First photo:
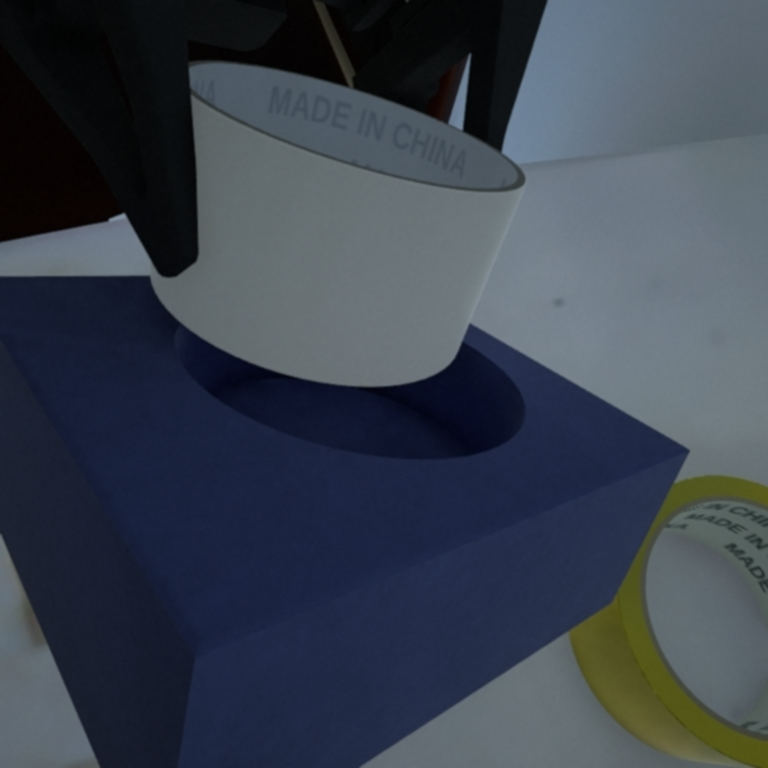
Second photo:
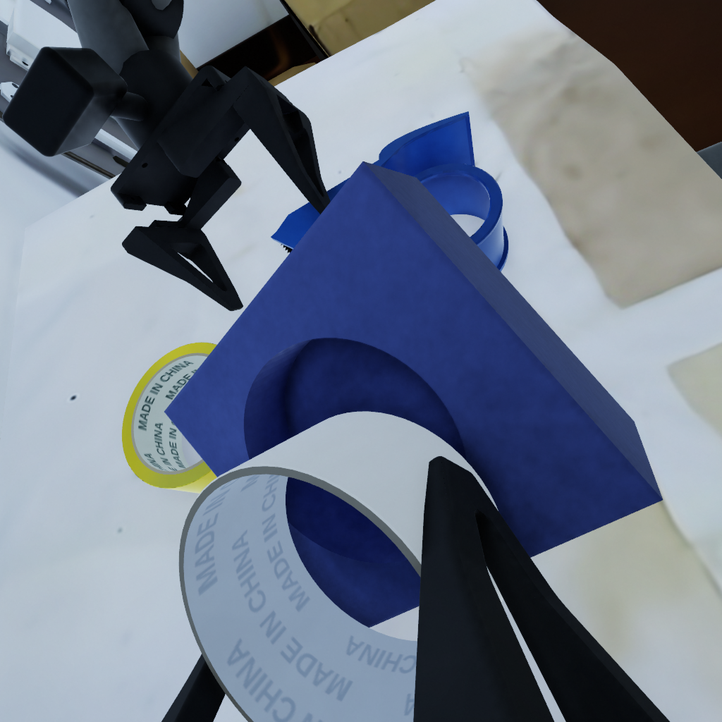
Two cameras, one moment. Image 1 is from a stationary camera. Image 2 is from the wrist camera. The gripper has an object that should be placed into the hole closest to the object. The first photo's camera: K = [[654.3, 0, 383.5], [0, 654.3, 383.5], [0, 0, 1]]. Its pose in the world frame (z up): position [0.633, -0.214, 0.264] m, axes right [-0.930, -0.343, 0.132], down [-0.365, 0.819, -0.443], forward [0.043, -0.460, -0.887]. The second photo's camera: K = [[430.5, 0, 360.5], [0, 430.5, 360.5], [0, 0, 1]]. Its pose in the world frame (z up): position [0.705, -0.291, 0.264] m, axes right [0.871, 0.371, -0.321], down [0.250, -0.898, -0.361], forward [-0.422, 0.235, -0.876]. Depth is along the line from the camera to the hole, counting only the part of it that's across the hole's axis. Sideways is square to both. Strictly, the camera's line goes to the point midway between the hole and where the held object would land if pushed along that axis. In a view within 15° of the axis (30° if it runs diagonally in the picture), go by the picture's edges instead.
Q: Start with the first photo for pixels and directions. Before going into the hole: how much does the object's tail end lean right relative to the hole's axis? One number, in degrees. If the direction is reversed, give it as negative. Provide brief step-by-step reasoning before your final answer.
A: Leading end at [313, 296]
30 mm back along its center line: [341, 185]
If it were straight, that would be at [336, 180]
The difference has a component of 7.0 px right
At about 4.2 px/mm, that's 7.0 / 4.2 = 1.7 mm
Its tail end leans asin(1.7 / 30) = 3° that way, so its leading end points left
Answer: 3

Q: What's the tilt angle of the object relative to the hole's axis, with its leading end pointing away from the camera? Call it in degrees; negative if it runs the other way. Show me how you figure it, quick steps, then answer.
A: Leading end at [313, 296]
30 mm back along its center line: [341, 185]
If it were straight, that would be at [336, 180]
The difference has a component of 2.4 px closer to the camera
At about 0.7 px/mm, that's 2.4 / 0.7 = 3.4 mm
Its tail end leans asin(3.4 / 30) = 7° that way, so its leading end points farther from the camera
Answer: 7

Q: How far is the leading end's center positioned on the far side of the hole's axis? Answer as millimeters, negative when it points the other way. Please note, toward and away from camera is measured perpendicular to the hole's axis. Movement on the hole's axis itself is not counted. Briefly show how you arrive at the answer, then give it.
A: The first photo: leading end at [313, 296], hole at [356, 360]
The second photo: leading end at [379, 531], hole at [343, 457]
Let g be the gap along the axis, d the offset away from the first photo's camera, and s the offset to the right in the first photo
s ≈ -13.9 mm
In the first photo it looks 13.5 mm out along the axis: 0.92 g + 0.4 d + 0.02 s = 13.5
In the second photo it looks 24.9 mm across the axis (right is positive): 0.67 d - 0.74 s = 24.9
Solving: g = 5.5 mm, d = 21.8 mm
Answer: 21.8
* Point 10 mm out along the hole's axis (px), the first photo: [366, 321]
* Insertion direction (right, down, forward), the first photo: [-0.23, 0.88, 0.42]
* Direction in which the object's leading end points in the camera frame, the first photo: [-0.28, 0.81, 0.52]
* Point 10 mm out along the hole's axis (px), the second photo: [329, 472]
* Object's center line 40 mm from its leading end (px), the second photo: [310, 614]
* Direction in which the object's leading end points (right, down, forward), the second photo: [0.46, -0.16, 0.87]
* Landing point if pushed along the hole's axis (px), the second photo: [386, 520]
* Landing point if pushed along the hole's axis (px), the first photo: [309, 316]

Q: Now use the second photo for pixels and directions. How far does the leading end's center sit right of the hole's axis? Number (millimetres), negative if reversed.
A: 23.8
